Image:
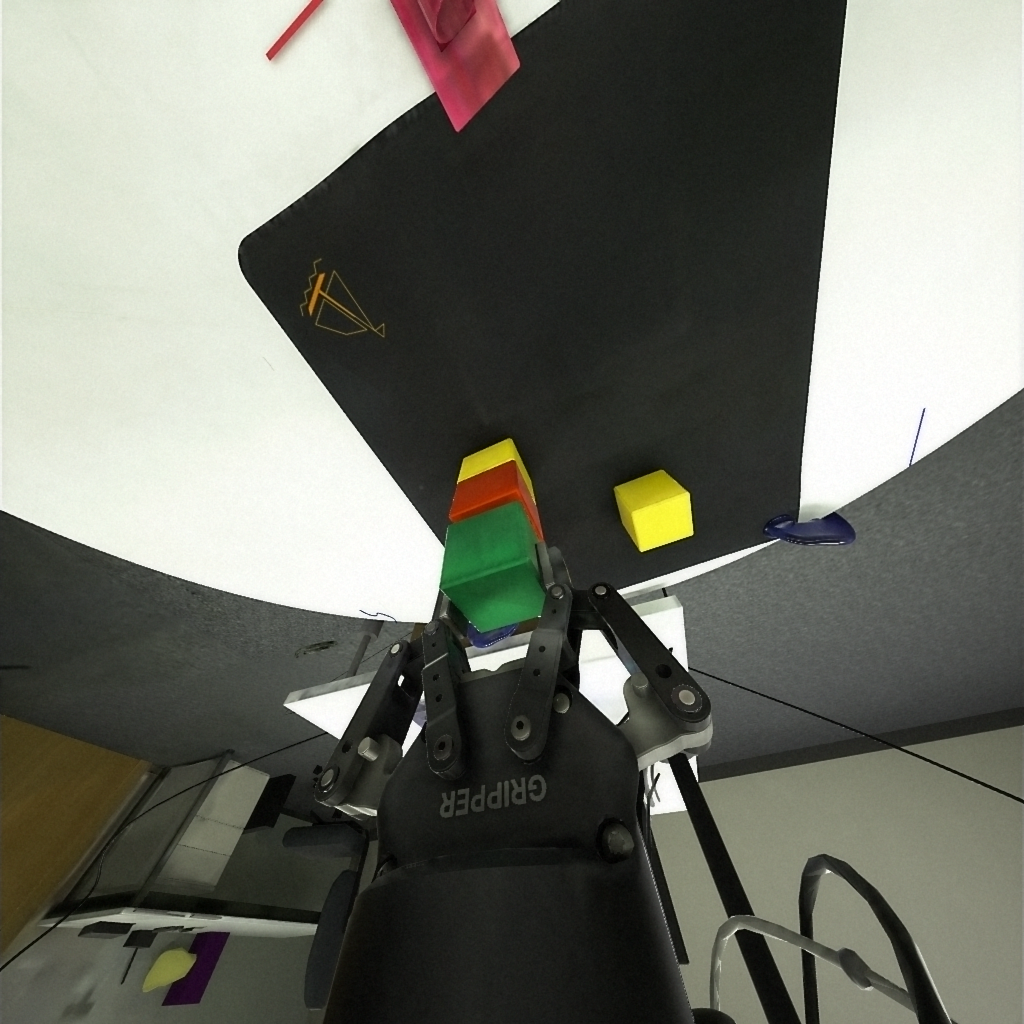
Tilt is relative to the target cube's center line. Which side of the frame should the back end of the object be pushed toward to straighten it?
Left
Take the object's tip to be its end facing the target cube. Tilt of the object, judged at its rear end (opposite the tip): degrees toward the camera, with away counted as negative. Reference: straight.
-6°
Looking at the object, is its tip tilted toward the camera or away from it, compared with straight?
toward
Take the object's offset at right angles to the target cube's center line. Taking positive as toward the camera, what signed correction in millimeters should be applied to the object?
+3 mm
